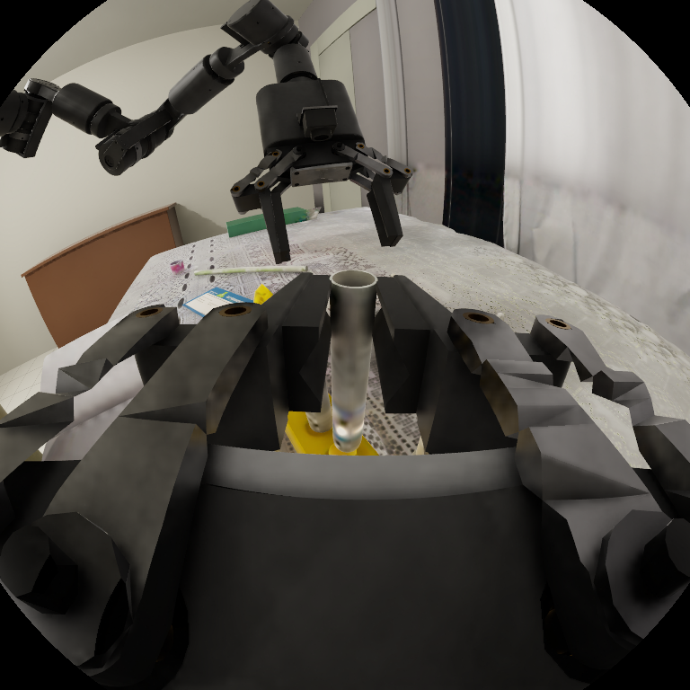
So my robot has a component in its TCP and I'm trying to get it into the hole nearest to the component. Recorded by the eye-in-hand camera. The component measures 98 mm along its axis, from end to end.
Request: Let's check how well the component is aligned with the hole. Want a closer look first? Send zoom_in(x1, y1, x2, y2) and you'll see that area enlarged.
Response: zoom_in(290, 350, 420, 480)
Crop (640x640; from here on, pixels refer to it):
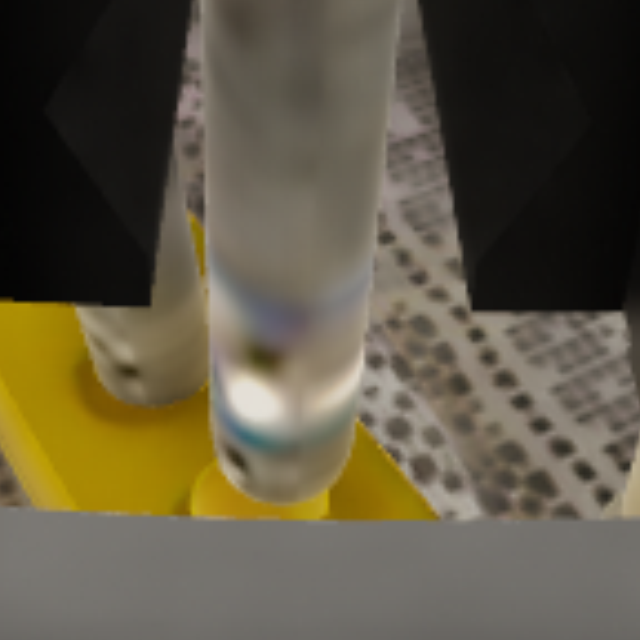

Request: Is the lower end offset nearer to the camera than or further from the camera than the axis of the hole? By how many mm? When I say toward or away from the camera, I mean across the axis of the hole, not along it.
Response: nearer, 3.0 mm

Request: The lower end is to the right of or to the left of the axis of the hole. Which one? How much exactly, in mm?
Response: right, 3.1 mm

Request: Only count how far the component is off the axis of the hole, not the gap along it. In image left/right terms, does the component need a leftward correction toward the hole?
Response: Yes

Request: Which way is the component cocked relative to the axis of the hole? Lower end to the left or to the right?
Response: left

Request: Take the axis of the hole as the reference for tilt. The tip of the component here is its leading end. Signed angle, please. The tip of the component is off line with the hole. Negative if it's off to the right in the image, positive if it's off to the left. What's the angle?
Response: 5°

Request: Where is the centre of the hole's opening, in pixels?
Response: [259, 500]

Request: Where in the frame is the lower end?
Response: [281, 464]

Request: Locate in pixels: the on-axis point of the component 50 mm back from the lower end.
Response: [294, 148]

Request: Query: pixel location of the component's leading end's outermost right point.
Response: [338, 460]

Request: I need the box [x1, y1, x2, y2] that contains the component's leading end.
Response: [224, 419, 338, 512]

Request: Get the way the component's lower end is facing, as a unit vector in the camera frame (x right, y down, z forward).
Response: [-0.02, 0.81, 0.59]

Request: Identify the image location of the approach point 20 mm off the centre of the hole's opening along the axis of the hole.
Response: [246, 404]

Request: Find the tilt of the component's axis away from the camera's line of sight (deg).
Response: 34°

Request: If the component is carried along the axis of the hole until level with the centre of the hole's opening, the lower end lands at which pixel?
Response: [287, 517]

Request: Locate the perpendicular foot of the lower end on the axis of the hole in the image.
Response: [252, 446]

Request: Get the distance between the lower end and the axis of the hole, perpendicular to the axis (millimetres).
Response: 4.3 mm

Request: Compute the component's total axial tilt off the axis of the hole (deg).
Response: 5°
